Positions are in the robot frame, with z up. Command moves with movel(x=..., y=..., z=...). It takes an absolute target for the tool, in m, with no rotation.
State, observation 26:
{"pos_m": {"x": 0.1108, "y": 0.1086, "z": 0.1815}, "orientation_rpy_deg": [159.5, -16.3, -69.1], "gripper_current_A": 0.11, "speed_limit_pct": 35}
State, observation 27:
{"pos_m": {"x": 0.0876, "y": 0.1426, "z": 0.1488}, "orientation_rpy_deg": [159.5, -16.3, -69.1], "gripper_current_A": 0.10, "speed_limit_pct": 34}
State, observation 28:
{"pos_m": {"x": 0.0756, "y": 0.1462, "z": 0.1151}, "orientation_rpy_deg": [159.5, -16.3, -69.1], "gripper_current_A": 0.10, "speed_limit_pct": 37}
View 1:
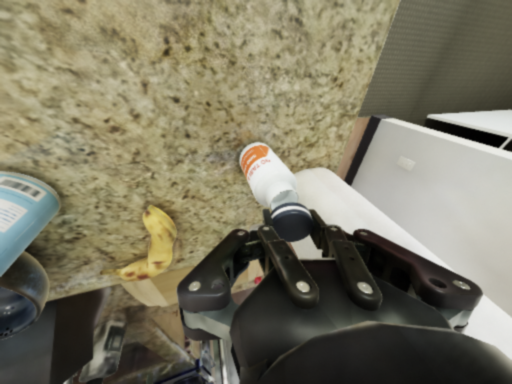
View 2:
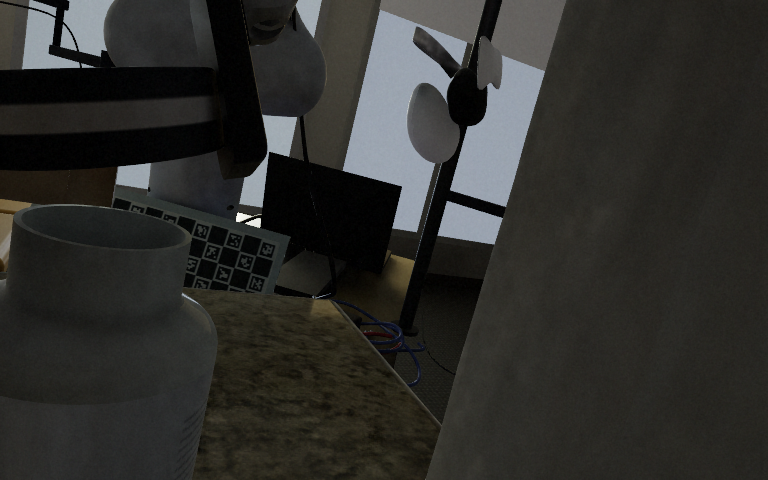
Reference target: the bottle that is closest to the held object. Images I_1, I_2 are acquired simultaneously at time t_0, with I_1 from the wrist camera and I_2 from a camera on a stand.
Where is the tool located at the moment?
{"x": 0.0756, "y": 0.1462, "z": 0.1151}

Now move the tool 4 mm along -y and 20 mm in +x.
movel(x=0.0956, y=0.1422, z=0.1151)

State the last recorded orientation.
[159.5, -16.3, -69.1]
